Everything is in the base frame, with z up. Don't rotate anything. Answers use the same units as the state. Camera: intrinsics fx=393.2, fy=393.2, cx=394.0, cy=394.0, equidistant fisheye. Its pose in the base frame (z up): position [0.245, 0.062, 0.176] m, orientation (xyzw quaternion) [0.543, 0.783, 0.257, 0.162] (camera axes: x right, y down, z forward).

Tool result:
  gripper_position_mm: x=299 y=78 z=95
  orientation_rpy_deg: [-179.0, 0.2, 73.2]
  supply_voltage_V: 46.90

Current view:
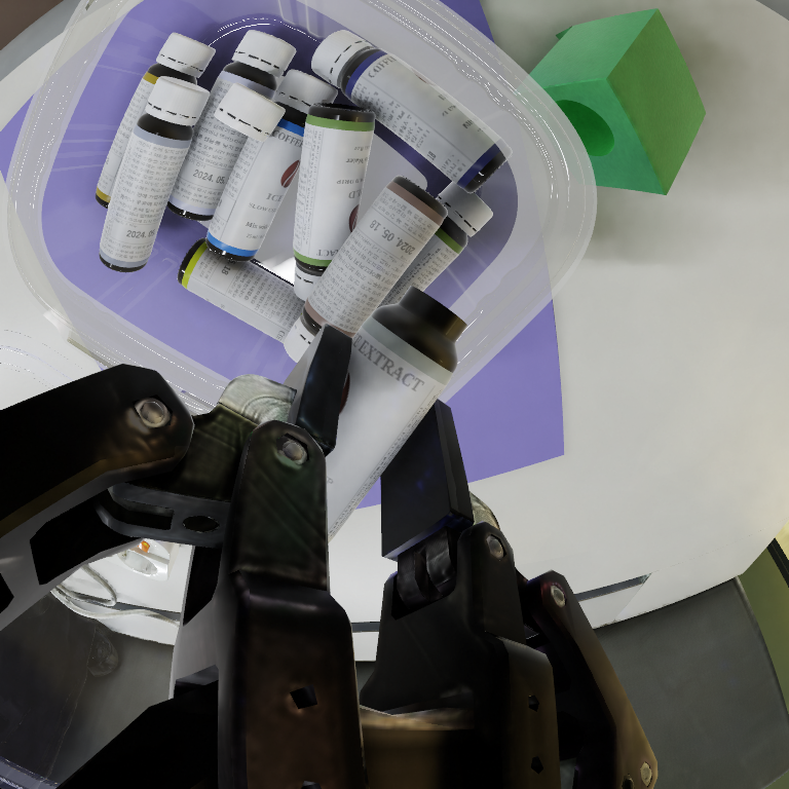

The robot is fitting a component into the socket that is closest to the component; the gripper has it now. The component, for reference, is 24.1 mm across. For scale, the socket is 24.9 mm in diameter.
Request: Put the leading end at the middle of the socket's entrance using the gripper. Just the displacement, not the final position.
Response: x=-64 y=30 z=-44

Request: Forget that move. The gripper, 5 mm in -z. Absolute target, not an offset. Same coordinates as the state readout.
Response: x=299 y=78 z=90

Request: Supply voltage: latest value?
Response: 46.90 V
